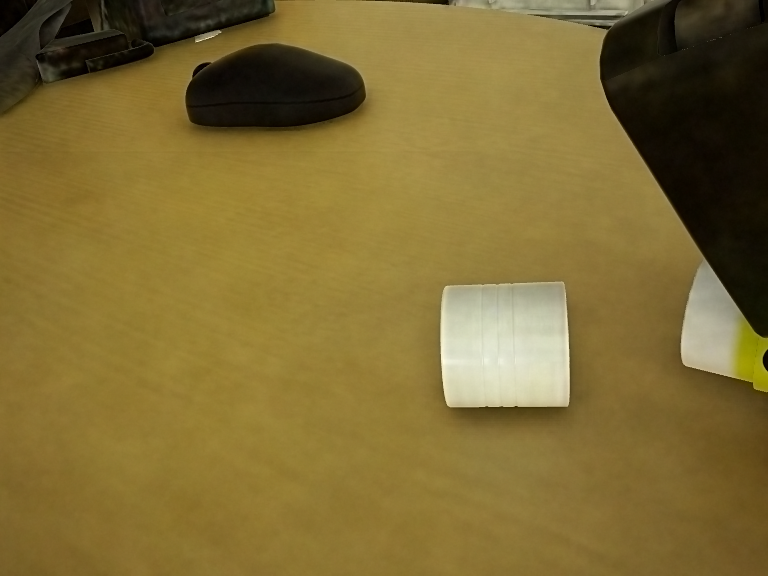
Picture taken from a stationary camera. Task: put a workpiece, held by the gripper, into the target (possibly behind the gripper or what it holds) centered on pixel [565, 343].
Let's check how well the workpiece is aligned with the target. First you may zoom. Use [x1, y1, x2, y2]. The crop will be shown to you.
[408, 110, 768, 470]
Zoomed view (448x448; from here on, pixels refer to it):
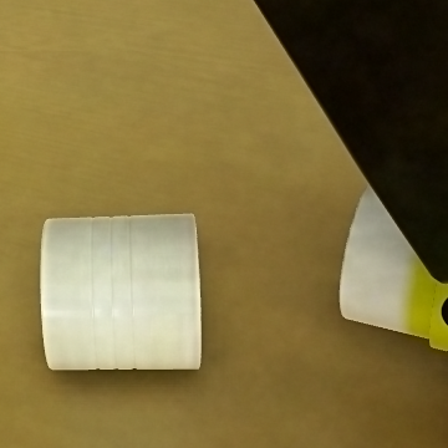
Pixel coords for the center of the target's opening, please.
(196, 290)
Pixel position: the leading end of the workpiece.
(361, 246)
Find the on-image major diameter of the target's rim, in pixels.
144 px
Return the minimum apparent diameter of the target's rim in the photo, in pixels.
7 px
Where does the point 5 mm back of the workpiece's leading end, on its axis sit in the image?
(390, 252)
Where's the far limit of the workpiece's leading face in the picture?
(373, 254)
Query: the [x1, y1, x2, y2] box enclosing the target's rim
[192, 219, 200, 363]
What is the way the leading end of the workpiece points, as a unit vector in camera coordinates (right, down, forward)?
[-0.82, -0.20, 0.53]
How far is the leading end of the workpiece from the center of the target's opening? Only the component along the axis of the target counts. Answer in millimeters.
29.0 mm
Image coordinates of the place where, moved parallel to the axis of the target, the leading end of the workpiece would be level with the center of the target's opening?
(196, 250)
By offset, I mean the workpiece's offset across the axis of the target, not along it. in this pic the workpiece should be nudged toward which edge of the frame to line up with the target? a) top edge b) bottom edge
b
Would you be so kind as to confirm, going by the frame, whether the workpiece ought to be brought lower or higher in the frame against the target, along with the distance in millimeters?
Lower, 7.4 mm
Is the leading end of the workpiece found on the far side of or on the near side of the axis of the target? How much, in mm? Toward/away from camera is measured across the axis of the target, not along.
Unclear from this view: somewhere between 8.0 mm to the near side and 11.0 mm to the far side. A closer look or another angle would help.
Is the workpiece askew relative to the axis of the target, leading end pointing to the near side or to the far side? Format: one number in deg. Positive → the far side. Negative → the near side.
22.3
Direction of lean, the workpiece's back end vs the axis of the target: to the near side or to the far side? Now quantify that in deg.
Near side, 22.3 degrees
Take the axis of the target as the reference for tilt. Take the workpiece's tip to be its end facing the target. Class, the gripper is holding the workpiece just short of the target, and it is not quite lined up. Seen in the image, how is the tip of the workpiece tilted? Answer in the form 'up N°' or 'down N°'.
up 14.4°
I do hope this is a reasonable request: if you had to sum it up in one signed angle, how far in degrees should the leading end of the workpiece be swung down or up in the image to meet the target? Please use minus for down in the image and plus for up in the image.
-14.4°
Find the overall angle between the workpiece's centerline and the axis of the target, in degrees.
26.3 degrees
